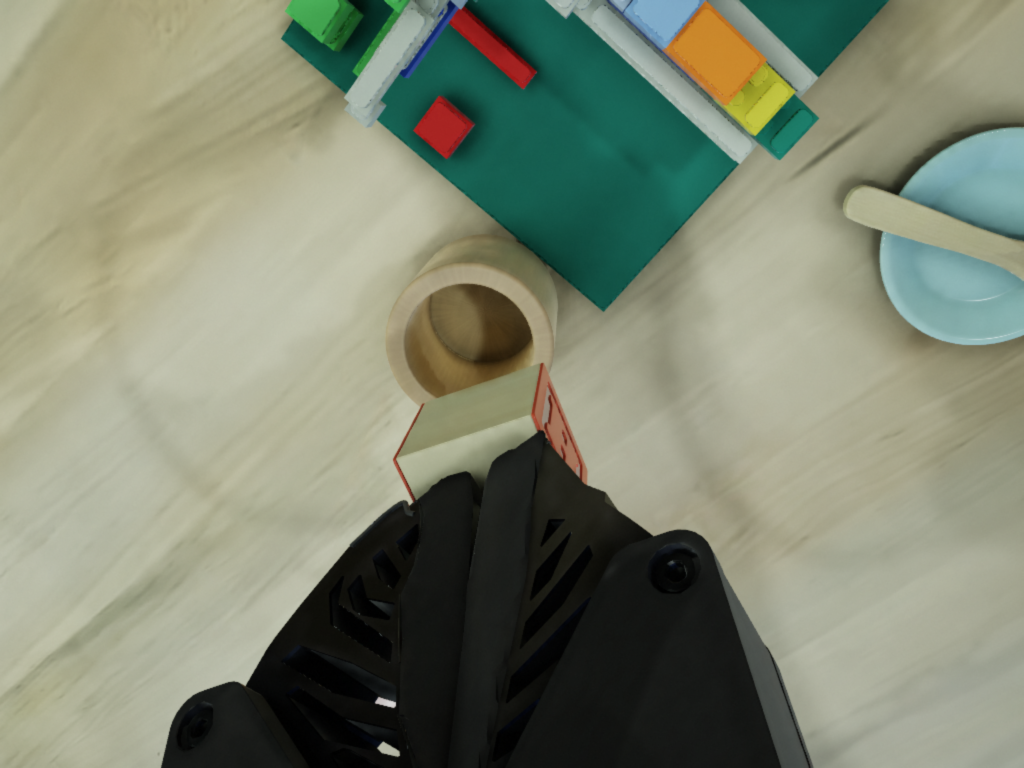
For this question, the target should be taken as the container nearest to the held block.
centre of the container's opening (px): [468, 347]
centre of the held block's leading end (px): [505, 436]
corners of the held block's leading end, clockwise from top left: [422, 402], [543, 361], [587, 470], [470, 506]
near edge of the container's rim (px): [487, 286]
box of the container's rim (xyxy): [404, 284, 533, 407]
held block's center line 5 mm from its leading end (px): [503, 446]
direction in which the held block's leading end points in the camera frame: [0.10, -0.37, 0.92]
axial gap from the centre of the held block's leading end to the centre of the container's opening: 87 mm
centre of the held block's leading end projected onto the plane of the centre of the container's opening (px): [527, 330]
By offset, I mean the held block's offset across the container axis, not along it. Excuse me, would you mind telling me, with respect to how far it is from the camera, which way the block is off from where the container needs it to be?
Too near the camera
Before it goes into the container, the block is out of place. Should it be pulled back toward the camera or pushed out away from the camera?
Pushed out
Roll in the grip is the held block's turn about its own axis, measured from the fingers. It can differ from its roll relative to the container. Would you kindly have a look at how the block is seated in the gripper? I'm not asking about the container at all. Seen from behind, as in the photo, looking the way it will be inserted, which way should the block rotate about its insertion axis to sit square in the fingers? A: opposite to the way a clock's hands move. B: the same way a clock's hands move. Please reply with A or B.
A
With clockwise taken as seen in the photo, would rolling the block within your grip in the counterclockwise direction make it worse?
No
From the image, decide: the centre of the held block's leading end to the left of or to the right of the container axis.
right
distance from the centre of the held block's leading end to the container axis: 21 mm
